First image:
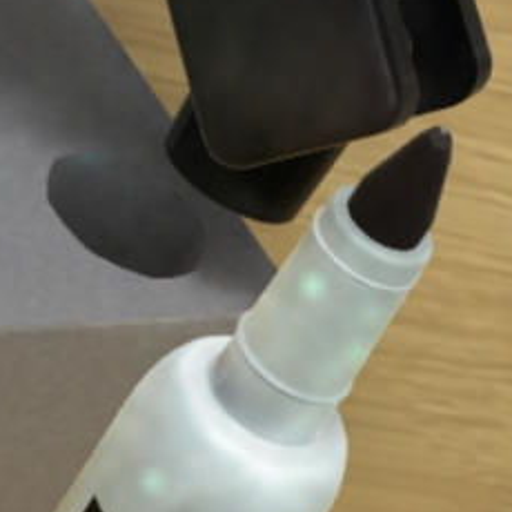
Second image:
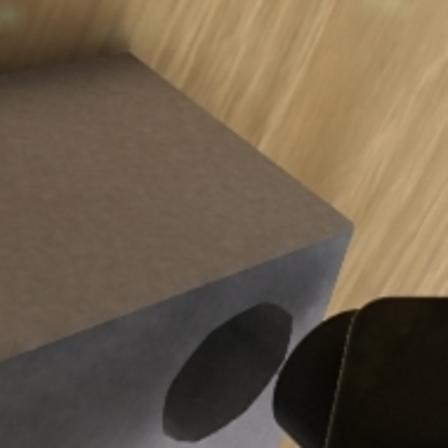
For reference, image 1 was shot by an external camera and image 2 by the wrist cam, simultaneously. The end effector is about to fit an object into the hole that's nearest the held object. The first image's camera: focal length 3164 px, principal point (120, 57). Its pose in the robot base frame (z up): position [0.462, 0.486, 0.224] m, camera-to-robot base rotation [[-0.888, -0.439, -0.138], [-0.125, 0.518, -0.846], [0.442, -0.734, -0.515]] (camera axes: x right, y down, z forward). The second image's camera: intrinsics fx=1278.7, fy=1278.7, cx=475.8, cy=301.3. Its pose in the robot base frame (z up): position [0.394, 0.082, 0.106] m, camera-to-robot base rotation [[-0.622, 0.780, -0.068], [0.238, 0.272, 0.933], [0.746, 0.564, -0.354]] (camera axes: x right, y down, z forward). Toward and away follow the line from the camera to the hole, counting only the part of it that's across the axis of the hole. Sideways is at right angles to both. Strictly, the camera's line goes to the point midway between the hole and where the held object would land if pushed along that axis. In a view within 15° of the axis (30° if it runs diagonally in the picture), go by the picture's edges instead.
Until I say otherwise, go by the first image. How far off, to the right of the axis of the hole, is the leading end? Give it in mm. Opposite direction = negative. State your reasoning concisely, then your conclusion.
Leading end at (228, 178), hole at (127, 214)
Gap along the axis ≈ 9.5 mm
Pushed straight in, it lands at (188, 242)
Its miss has a component of 66.2 px to the right
Scale that way ≈ 9.42 px/mm
Offset = 66.2 / 9.42 = 7.0 mm
Answer: +7.0

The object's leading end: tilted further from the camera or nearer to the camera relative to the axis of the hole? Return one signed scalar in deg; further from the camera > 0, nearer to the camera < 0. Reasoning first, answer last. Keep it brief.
Leading end at (228, 178)
10 mm back along its center line: (276, 102)
If it were straight, that would be at (273, 109)
The difference has a component of 8.8 px further from the camera
At about 4.87 px/mm, that's 8.8 / 4.87 = 1.8 mm
Its rear end leans asin(1.8 / 10) = 10° that way, so its leading end points nearer to the camera
Answer: -10
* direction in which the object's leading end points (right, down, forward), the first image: [-0.48, 0.81, 0.35]
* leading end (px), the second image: (329, 372)
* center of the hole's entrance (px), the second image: (229, 373)
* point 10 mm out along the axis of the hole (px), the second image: (291, 427)
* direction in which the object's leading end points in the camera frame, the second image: [-0.70, -0.49, 0.52]
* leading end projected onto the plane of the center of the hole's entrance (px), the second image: (269, 322)
